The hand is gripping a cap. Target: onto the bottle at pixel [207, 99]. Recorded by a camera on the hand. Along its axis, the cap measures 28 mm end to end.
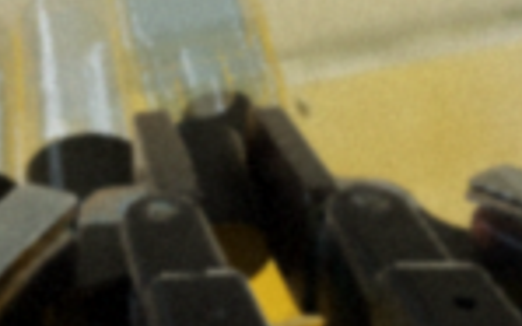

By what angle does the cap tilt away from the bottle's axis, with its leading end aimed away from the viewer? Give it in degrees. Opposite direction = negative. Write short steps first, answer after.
If it were straight, the cap would be seen about 53° from end-on
It's seen about 46° from end-on
Its rear end leans 53 - 46 = 7° toward the viewer, so its leading end points away from the viewer
Final answer: 7

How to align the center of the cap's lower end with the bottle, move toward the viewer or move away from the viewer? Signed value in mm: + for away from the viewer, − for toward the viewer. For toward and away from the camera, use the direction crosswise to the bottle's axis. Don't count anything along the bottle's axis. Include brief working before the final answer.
Leading end at (195, 151), bottle at (207, 99)
Gap along the axis ≈ 18.0 mm
Pushed straight on, it lands at (180, 88)
Its miss has a component of 17.1 px toward the viewer
Scale that way ≈ 2.88 px/mm
Offset = 17.1 / 2.88 = 5.9 mm
Final answer: 5.9

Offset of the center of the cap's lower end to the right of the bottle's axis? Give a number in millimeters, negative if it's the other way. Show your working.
Leading end at (195, 151), bottle at (207, 99)
Gap along the axis ≈ 18.0 mm
Pushed straight on, it lands at (180, 88)
Its miss has a component of 23.8 px to the left
Scale that way ≈ 4.38 px/mm
Offset = 23.8 / 4.38 = 5.4 mm
Final answer: -5.4
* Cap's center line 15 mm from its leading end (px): (208, 206)
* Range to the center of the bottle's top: 20.2 cm
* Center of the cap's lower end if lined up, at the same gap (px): (224, 162)
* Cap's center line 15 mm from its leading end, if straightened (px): (210, 212)
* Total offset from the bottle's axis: 8.1 mm
